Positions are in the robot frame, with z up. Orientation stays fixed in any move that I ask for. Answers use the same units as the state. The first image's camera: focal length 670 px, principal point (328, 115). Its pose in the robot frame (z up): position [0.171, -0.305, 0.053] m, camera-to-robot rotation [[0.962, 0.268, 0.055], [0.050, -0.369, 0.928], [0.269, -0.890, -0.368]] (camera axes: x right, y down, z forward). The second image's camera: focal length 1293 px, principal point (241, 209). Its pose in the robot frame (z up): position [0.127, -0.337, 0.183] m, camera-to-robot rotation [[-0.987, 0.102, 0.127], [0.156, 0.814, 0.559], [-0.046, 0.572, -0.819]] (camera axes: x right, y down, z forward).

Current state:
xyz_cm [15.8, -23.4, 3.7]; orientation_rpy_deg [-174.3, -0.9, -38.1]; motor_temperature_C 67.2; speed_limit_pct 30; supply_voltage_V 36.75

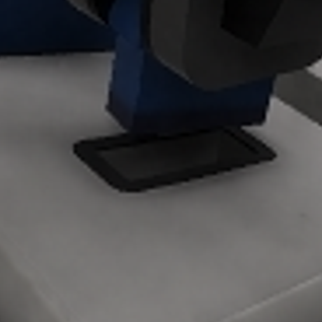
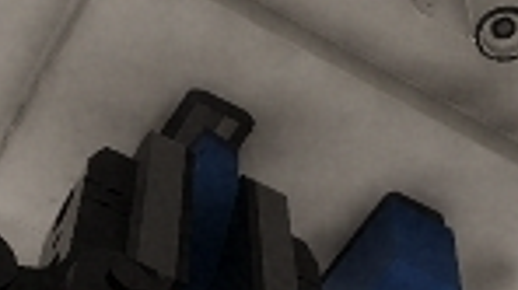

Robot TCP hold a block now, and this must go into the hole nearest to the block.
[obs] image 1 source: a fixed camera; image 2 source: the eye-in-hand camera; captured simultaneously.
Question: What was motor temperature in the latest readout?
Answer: 67.2 C
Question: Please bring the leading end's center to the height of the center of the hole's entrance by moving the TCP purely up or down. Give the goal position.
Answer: [15.8, -23.4, 3.3]
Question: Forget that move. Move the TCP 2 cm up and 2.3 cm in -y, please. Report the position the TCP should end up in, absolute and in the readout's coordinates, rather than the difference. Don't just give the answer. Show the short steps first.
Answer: Now at [15.8, -23.4, 3.7]
Move by [0.0, -2.3, 2.0]
x: 15.8 + 0.0 = 15.8
y: -23.4 - 2.3 = -25.7
z: 3.7 + 2.0 = 5.7
So: [15.8, -25.7, 5.7]
